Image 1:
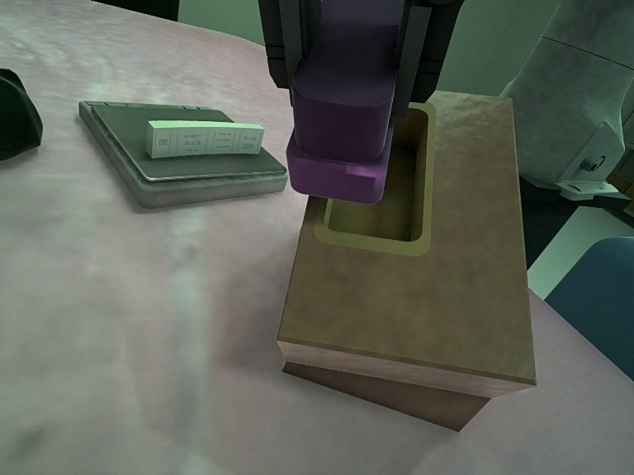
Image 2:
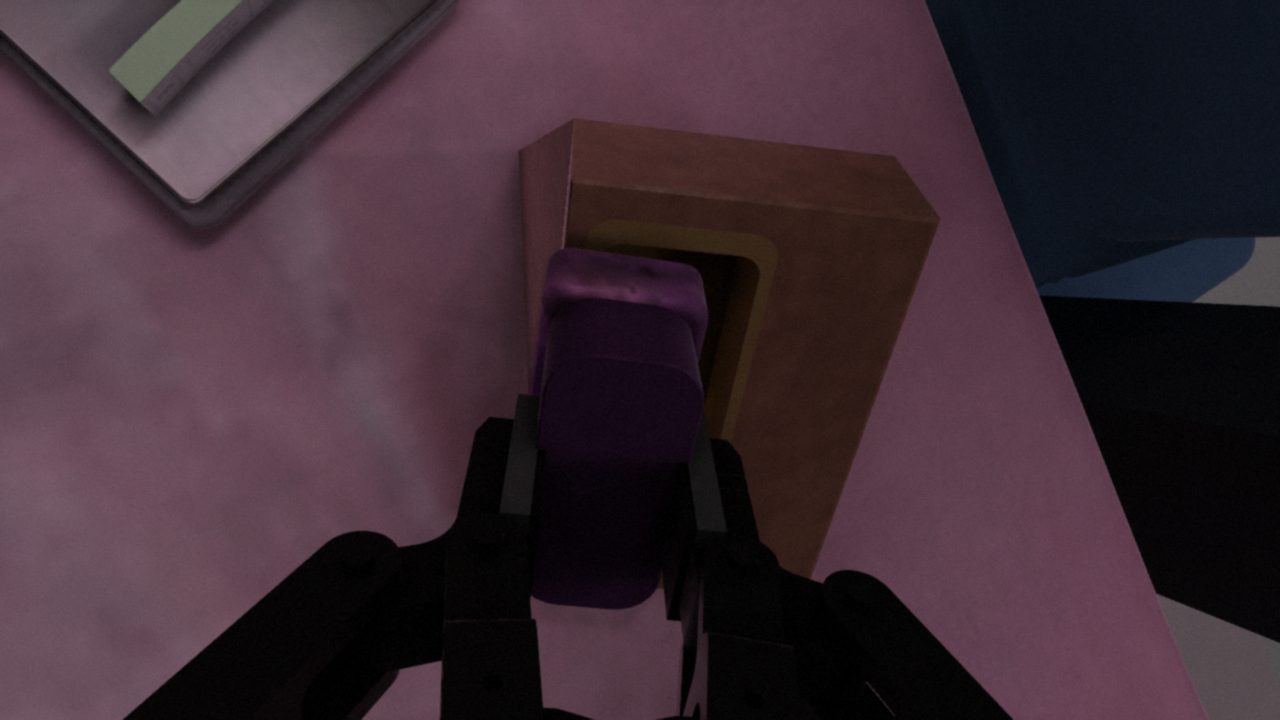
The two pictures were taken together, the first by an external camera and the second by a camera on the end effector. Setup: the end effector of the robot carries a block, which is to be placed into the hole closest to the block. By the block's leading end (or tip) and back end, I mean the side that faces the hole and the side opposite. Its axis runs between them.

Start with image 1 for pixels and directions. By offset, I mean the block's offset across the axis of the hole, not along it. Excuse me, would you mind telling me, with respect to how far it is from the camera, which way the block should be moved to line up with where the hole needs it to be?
Nearer the camera

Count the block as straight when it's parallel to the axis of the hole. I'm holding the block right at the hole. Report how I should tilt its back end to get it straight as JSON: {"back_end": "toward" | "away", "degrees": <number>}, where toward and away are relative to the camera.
{"back_end": "toward", "degrees": 3}

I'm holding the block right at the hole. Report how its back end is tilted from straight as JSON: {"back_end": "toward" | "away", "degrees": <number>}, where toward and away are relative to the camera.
{"back_end": "away", "degrees": 3}

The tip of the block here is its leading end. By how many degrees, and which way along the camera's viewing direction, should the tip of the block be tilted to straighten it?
3° away from the camera

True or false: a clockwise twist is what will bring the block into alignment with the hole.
False

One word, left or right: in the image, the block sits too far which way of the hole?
left

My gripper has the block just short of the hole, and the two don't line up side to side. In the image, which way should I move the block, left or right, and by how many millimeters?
Right, 13.6 mm
